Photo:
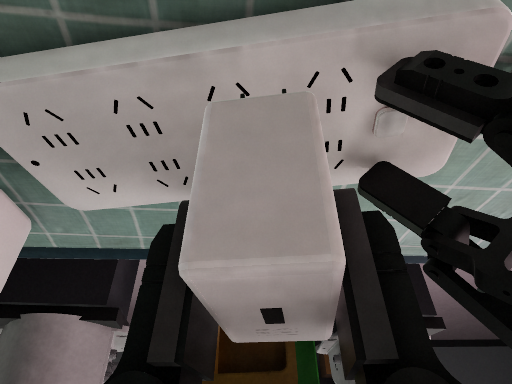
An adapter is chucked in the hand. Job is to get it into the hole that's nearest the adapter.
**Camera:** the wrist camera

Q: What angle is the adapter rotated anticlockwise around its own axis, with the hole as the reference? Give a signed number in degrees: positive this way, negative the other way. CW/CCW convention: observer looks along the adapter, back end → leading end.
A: -1

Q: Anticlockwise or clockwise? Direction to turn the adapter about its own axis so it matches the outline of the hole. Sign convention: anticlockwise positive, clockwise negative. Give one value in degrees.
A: 1

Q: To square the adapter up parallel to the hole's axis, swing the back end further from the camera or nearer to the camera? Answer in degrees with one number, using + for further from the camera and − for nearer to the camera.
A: -1
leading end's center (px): (277, 263)
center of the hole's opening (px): (245, 302)
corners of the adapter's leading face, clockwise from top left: (237, 206), (313, 201), (331, 341), (230, 344)
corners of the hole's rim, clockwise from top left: (212, 249), (278, 243), (287, 370), (204, 374)
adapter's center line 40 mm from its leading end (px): (262, 184)
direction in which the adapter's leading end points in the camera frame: [0.13, 0.61, 0.78]
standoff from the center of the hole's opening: 28.0 mm
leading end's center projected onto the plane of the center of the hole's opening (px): (284, 293)
